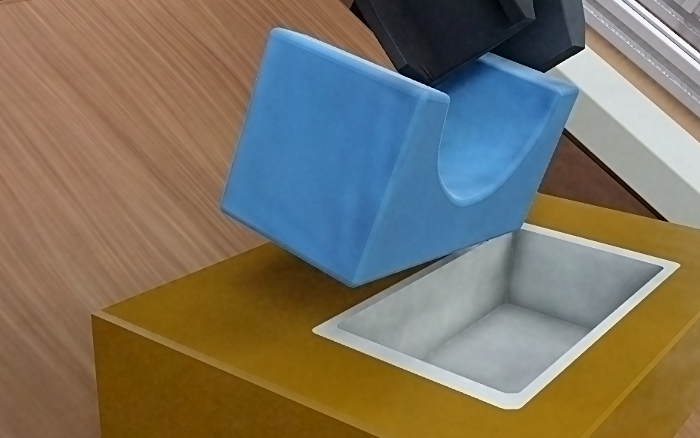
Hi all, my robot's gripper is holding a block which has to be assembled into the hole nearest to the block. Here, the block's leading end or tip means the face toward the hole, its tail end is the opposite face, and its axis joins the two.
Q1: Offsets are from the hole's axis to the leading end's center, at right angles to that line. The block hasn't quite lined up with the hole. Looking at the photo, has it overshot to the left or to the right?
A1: It has overshot to the left.

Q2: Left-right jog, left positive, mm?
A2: -25 mm

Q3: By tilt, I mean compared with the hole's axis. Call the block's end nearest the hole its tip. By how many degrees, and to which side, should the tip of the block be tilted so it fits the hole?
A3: 13.5° to the right

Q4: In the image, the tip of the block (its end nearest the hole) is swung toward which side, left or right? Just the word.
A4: left
